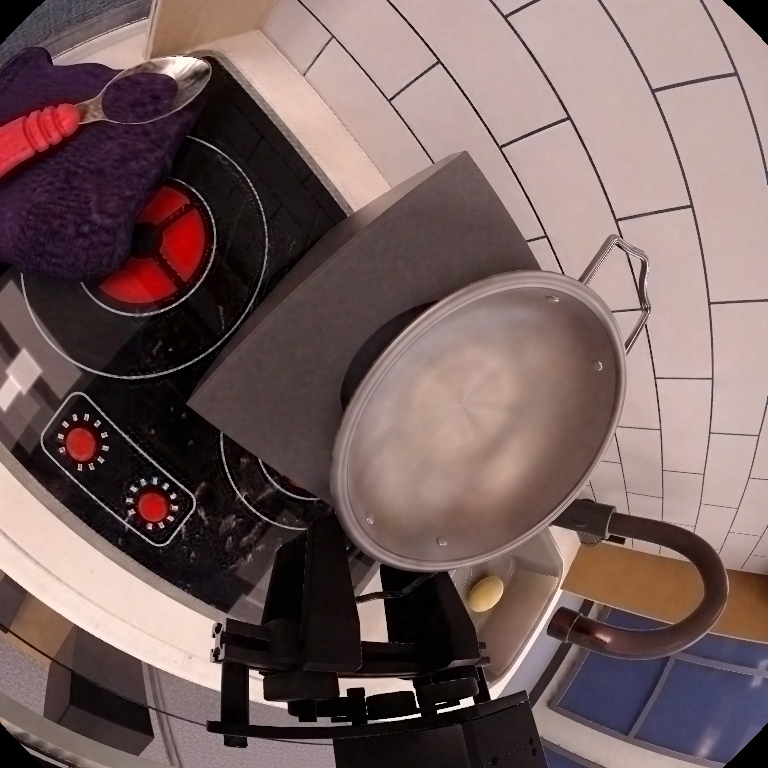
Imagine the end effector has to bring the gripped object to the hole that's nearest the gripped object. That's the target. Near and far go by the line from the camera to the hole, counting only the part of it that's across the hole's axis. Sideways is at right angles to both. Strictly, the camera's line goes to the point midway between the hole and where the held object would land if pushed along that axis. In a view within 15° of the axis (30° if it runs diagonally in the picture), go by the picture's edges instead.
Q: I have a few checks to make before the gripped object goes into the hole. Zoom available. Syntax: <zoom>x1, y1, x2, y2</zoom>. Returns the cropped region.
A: <zoom>260, 190, 670, 600</zoom>
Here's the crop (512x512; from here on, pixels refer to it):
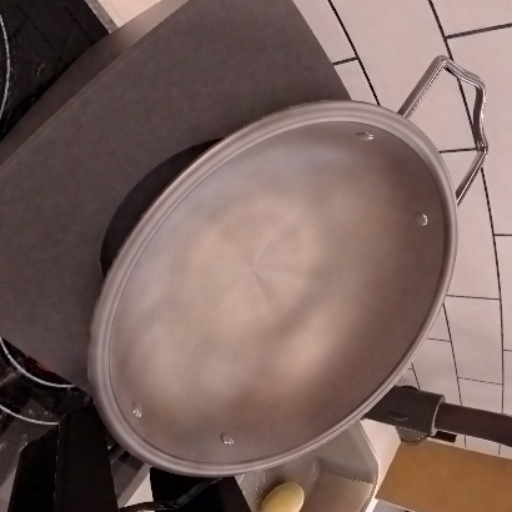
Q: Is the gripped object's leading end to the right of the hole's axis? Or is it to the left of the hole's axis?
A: right
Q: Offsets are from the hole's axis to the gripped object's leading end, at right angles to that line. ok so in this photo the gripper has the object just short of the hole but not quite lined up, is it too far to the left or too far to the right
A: too far to the right
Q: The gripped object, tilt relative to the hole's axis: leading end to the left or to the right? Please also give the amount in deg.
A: left, 11°
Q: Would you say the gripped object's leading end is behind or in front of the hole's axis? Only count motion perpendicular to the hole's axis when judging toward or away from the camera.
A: in front
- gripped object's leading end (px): (251, 267)
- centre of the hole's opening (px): (235, 264)
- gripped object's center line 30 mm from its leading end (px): (312, 328)
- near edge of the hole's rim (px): (175, 154)
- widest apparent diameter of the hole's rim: 263 px
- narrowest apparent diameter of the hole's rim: 211 px
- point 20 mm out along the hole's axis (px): (256, 309)
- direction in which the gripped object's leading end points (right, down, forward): [-0.28, -0.40, 0.87]
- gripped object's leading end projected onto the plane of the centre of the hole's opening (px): (244, 255)
